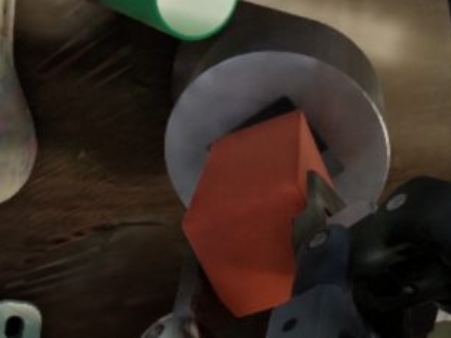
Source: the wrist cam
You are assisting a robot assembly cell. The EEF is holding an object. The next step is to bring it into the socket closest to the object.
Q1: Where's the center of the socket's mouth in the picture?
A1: x=275, y=159
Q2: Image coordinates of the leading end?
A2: x=274, y=164
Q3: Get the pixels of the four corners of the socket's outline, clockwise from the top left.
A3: x=204, y=147, x=285, y=93, x=346, y=169, x=266, y=218
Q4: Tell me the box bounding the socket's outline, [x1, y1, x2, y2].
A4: [204, 93, 346, 218]
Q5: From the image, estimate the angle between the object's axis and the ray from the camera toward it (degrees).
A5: 22.3
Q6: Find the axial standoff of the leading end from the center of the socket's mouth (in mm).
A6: 4.2
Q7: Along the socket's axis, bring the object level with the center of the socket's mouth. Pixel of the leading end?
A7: x=275, y=158
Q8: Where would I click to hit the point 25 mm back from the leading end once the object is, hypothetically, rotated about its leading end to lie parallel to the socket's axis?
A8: x=265, y=204
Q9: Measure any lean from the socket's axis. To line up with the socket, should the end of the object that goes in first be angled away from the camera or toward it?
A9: toward
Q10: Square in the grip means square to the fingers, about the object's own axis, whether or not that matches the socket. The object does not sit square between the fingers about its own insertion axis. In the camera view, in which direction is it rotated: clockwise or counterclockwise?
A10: Clockwise
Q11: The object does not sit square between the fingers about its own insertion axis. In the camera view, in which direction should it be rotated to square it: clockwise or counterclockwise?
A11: Counterclockwise
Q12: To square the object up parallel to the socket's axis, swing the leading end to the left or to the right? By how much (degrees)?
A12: 1.4 degrees right
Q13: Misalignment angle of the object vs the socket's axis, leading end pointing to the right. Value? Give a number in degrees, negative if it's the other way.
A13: -1.4
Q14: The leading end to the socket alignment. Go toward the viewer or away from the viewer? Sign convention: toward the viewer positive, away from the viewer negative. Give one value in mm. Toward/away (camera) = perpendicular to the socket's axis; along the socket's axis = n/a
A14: 0.0
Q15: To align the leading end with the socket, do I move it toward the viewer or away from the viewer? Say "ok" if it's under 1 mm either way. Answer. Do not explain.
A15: ok
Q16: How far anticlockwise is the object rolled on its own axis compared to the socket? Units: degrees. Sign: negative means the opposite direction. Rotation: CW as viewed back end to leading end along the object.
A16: -15.2
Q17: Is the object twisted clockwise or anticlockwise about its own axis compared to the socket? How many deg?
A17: 15.2 degrees clockwise
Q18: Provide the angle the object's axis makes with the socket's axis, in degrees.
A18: 5.8
